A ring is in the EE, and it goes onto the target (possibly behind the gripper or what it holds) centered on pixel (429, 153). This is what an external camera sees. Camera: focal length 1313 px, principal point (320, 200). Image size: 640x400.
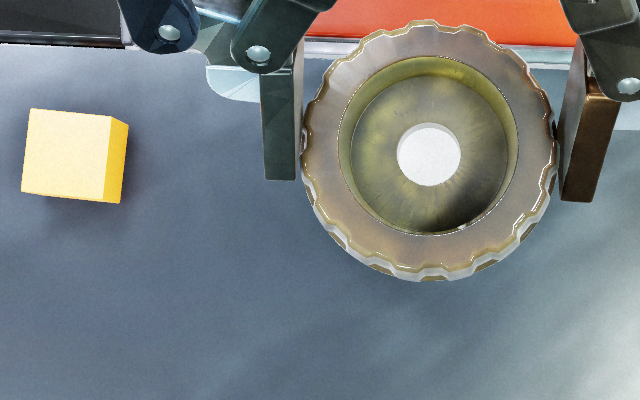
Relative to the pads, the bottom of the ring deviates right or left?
Right
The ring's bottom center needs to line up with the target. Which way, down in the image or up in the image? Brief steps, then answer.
Bottom at (429, 158), target at (429, 153)
Gap along the axis ≈ 7.9 mm
Pushed straight on, it lands at (429, 161)
Its miss has a component of 7.8 px down in the image
Scale that way ≈ 3.89 px/mm
Offset = 7.8 / 3.89 = 2.0 mm
Answer: Up
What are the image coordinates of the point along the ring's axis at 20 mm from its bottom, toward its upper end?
(428, 150)
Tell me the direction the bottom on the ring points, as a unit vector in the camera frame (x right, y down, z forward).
[0.10, 0.07, 0.99]
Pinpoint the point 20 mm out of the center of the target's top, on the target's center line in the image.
(429, 145)
